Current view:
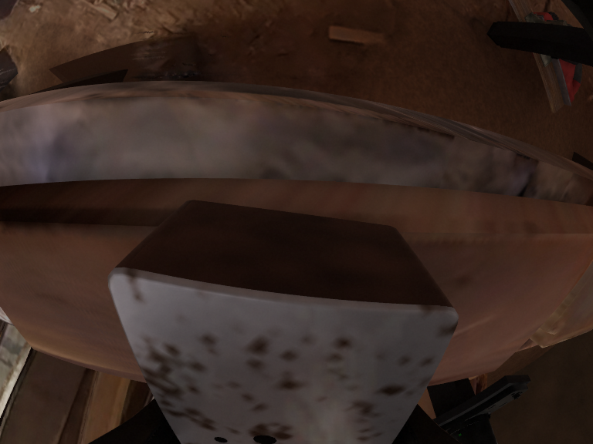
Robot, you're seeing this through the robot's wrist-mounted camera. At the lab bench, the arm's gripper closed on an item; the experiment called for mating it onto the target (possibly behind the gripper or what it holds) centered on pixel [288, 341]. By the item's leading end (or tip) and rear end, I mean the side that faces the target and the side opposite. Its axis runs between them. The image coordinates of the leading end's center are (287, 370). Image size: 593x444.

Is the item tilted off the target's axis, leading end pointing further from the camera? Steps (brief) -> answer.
If it were straight, the item would be seen about 64° from end-on
It's seen about 52° from end-on
Its rear end leans 64 - 52 = 12° nearer to the camera, so its leading end points further from the camera
=> Yes
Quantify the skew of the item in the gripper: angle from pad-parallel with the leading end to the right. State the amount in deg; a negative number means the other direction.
0
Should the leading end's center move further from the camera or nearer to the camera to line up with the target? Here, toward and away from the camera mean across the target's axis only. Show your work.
Leading end at (287, 370), target at (288, 341)
Gap along the axis ≈ 17.2 mm
Pushed straight on, it lands at (285, 333)
Its miss has a component of 7.4 px nearer to the camera
Scale that way ≈ 1.28 px/mm
Offset = 7.4 / 1.28 = 5.8 mm
=> Further
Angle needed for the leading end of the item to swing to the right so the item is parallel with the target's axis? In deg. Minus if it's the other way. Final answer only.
-3
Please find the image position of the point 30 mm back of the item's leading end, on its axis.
(284, 442)
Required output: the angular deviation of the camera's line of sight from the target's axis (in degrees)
58 deg
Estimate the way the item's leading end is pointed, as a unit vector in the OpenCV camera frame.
[0.01, -0.37, 0.93]
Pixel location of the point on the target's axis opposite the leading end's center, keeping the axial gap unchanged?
(290, 377)
